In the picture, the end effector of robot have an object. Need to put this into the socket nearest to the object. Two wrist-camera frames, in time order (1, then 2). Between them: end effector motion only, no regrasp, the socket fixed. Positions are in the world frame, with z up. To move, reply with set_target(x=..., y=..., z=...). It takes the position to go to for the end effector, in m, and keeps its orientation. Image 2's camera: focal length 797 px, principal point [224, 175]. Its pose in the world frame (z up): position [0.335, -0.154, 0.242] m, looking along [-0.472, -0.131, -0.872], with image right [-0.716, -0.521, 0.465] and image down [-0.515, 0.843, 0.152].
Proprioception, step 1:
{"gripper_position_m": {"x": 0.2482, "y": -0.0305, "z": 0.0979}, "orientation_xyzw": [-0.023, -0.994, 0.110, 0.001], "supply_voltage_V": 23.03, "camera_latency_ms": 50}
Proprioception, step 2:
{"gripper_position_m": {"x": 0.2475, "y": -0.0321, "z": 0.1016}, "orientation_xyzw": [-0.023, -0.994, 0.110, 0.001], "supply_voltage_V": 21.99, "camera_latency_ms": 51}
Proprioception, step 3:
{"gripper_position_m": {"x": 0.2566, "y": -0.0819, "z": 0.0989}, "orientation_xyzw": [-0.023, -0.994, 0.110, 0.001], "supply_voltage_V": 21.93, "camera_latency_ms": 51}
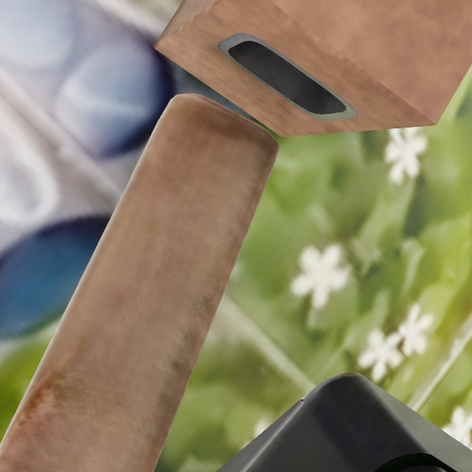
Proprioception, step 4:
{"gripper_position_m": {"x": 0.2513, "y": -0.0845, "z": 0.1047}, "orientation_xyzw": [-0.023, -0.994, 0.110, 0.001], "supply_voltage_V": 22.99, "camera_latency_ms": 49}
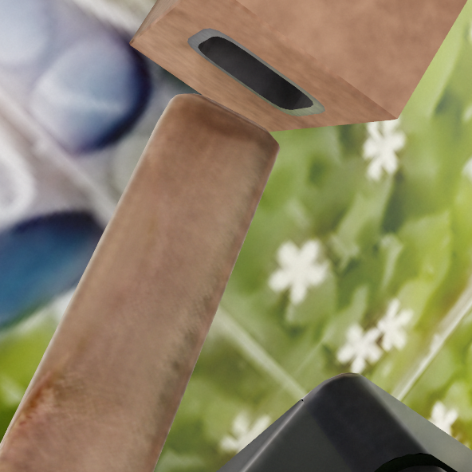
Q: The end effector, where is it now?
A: {"x": 0.2513, "y": -0.0845, "z": 0.1047}
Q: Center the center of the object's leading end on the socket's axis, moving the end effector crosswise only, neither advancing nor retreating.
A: set_target(x=0.2520, y=-0.0845, z=0.1061)
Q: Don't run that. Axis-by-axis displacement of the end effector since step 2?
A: {"x": 0.0038, "y": -0.0524, "z": 0.0031}
